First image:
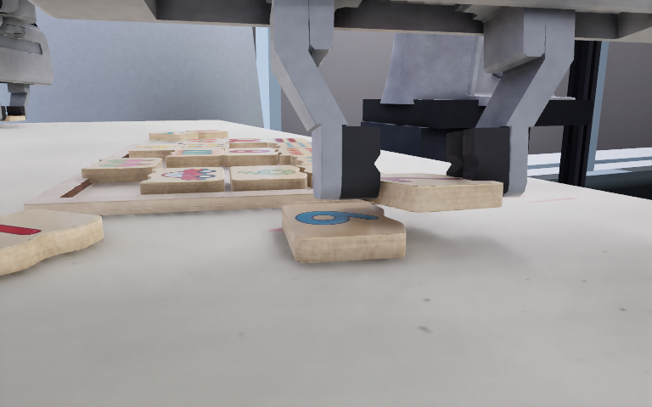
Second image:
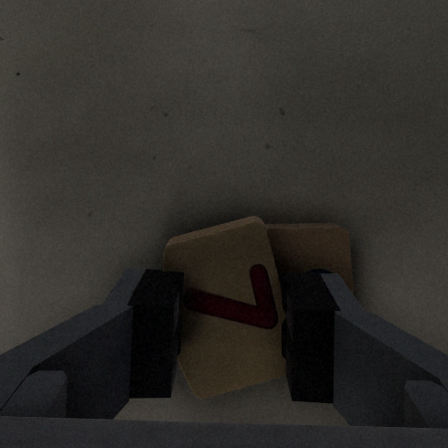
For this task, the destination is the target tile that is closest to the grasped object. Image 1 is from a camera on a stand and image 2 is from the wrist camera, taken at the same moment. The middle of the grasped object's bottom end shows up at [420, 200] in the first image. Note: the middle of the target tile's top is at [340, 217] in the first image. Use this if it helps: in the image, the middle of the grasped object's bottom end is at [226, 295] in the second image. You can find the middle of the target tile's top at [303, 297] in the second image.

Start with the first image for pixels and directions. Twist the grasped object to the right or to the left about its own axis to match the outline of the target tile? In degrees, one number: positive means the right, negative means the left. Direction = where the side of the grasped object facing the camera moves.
-14
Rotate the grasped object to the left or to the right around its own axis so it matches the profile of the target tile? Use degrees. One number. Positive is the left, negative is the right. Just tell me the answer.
14
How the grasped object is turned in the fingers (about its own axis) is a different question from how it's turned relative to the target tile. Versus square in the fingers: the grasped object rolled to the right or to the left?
Right
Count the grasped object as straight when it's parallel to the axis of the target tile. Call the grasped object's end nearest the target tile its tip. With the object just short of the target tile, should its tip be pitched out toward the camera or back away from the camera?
Back away from the camera
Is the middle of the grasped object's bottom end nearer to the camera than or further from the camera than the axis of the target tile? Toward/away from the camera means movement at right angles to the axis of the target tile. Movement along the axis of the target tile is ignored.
Further
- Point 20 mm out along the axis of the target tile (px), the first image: [341, 140]
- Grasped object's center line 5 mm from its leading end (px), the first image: [421, 181]
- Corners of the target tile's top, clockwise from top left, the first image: [280, 204], [373, 201], [416, 232], [295, 239]
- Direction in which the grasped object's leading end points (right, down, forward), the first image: [-0.01, 0.99, 0.13]
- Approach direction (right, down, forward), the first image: [0.00, 0.98, 0.21]
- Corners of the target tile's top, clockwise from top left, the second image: [250, 227], [349, 226], [360, 371], [253, 374]
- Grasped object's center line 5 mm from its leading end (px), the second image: [226, 306]
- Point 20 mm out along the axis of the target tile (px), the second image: [328, 340]
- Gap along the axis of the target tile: 4 mm
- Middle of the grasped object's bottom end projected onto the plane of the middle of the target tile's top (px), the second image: [226, 289]
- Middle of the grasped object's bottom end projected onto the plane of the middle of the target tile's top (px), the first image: [420, 216]
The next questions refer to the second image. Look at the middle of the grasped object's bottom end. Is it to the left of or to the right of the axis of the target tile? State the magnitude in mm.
Left, 19 mm
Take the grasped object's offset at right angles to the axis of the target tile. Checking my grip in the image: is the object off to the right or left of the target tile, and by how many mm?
Left, 19 mm
